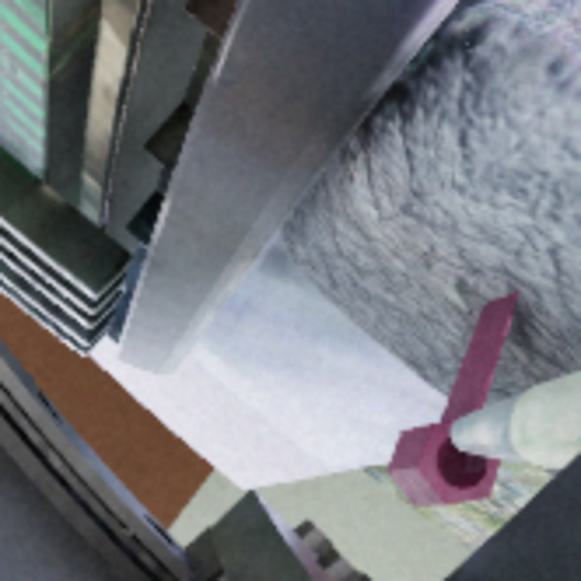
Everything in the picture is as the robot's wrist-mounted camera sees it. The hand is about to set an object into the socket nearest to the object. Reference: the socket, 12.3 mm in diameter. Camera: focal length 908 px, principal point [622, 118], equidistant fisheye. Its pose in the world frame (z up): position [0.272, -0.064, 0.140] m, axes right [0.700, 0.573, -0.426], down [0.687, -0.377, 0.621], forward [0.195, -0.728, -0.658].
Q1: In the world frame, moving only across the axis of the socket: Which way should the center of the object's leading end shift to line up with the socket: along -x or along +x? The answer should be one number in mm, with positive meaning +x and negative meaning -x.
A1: 2.9
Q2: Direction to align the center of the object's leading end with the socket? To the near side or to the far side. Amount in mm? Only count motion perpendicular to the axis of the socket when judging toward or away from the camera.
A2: 1.9 mm to the near side
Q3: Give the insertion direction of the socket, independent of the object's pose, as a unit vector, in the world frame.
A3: [0.00, -1.00, 0.00]
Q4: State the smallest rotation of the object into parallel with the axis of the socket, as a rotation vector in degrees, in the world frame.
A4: [-2, 0, 3]
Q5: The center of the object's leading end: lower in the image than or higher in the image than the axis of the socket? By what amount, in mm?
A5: 5.8 mm higher
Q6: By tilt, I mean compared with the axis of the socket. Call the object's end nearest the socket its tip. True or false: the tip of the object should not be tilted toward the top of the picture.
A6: True
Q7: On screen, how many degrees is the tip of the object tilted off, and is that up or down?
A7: 4°, up
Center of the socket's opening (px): [462, 461]
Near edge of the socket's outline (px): [436, 465]
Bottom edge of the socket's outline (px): [467, 488]
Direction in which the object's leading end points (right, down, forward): [-0.59, 0.32, 0.74]
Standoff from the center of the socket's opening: 0.7 mm
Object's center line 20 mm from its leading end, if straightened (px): [508, 425]
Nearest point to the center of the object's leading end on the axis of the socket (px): [463, 461]
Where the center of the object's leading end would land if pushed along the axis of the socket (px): [464, 434]
